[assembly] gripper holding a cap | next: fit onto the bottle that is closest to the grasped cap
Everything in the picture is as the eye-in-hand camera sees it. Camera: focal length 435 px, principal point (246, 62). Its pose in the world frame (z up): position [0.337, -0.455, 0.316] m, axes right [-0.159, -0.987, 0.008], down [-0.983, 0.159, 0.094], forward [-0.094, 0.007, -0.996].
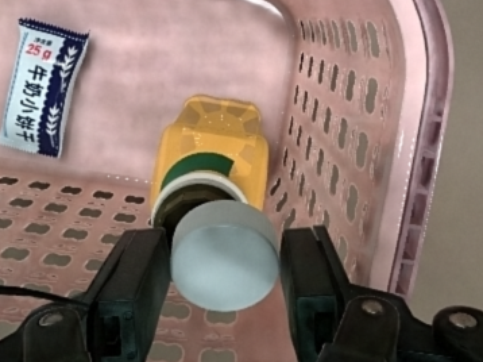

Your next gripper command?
Swing the cap's back end 3° left and 13° toward the camera, pivoting on its leading end. Move the cap 10.6 mm left and 2.8 mm away from the camera. Then push it straight on.
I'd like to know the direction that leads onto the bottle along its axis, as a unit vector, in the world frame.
[0.00, 0.00, -1.00]
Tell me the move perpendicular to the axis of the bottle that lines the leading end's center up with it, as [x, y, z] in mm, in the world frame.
[0.5, 11.0, 0.0]
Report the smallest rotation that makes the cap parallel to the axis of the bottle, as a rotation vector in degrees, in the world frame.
[1, 13, 0]
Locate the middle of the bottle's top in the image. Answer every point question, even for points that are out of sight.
(197, 239)
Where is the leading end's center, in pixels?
(225, 244)
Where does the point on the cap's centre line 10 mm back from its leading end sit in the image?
(225, 264)
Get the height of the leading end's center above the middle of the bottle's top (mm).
5.8
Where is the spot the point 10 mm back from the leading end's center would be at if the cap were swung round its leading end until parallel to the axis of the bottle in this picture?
(224, 258)
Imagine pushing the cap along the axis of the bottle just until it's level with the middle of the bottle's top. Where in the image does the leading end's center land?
(226, 236)
